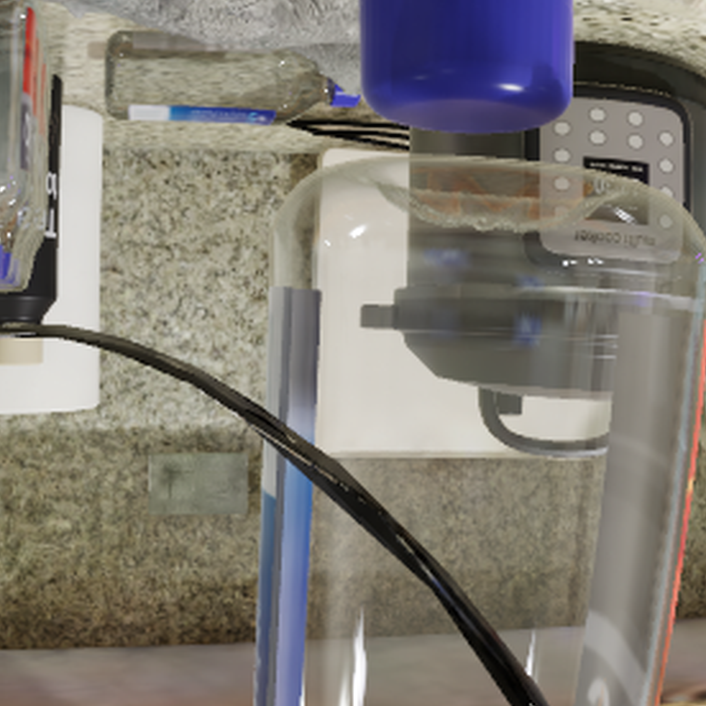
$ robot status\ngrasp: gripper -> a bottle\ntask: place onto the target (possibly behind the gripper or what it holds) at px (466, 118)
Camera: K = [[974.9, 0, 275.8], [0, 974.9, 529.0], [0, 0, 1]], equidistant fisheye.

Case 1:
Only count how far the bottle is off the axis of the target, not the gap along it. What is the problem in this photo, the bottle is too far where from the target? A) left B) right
B

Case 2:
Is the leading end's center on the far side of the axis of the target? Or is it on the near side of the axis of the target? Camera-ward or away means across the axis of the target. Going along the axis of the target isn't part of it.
Far side

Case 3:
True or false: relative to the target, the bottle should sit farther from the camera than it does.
False

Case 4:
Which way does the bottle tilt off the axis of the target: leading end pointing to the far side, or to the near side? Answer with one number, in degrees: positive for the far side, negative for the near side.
-2

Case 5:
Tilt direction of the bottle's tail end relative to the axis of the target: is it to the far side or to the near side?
Far side

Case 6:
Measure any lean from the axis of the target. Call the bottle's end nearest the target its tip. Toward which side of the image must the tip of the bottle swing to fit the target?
Left
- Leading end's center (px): (489, 179)
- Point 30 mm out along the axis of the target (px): (463, 322)
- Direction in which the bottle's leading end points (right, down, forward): [0.04, -0.97, -0.24]
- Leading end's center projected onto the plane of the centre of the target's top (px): (489, 125)
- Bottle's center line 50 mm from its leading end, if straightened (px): (477, 513)
